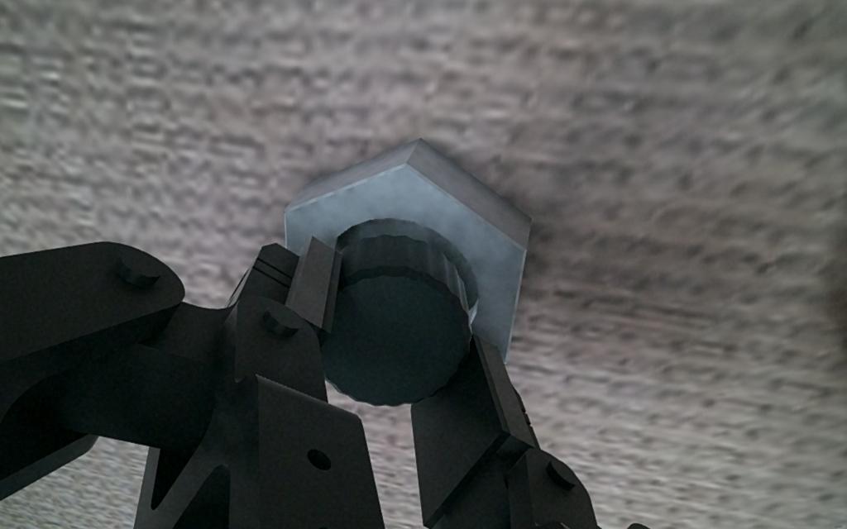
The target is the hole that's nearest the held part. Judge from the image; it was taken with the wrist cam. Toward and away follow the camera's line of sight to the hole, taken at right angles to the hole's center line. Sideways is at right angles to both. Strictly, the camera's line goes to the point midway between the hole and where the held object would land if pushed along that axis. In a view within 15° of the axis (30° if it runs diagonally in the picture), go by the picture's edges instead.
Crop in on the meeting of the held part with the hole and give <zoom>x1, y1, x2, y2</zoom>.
<zoom>260, 160, 520, 420</zoom>
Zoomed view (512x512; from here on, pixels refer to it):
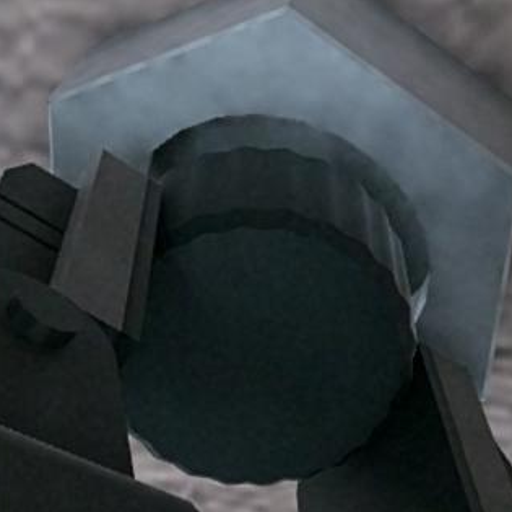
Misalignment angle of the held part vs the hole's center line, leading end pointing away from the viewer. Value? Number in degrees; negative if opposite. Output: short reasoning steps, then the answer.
Leading end at [256, 285]
10 mm back along its center line: [255, 333]
If it were straight, that would be at [231, 341]
The difference has a component of 15.0 px toward the viewer
At about 7.85 px/mm, that's 15.0 / 7.85 = 1.9 mm
Its rear end leans asin(1.9 / 10) = 11° that way, so its leading end points away from the viewer
=> 11
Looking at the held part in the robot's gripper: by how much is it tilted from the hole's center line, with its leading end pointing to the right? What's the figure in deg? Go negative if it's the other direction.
-11
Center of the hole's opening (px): [272, 256]
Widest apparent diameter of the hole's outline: 319 px
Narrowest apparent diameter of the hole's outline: 257 px
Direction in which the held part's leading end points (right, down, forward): [-0.04, -0.42, 0.91]
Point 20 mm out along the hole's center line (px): [222, 369]
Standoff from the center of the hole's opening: 6.3 mm
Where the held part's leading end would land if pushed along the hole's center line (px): [270, 252]
